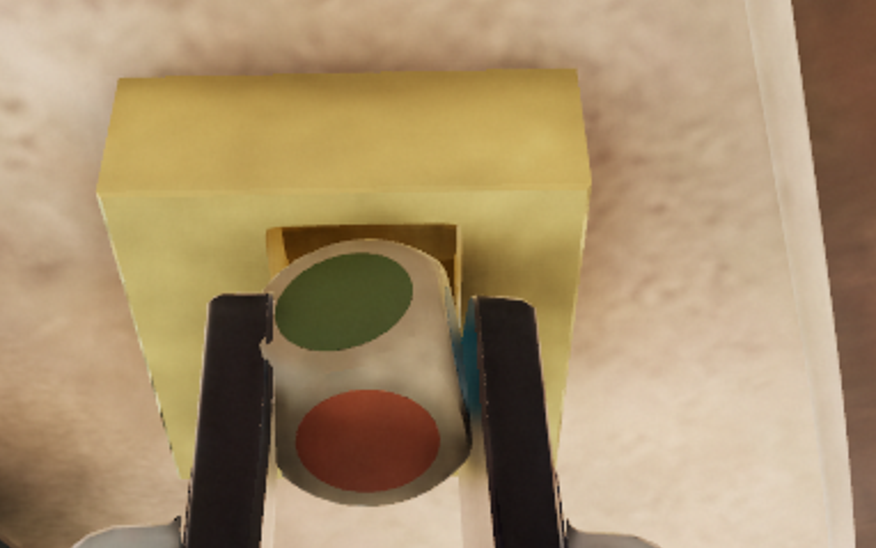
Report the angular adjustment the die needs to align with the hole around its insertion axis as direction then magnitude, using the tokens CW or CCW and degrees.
CW 11
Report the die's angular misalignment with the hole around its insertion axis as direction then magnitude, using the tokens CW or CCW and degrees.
CCW 11
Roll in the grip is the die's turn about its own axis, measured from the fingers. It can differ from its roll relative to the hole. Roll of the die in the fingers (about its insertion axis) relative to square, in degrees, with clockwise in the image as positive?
-15°
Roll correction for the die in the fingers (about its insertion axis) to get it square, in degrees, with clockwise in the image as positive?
15°
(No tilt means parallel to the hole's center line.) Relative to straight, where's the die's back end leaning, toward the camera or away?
It's leaning toward the camera.
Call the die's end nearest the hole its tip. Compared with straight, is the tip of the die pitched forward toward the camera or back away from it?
The tip is pitched back away from the camera.
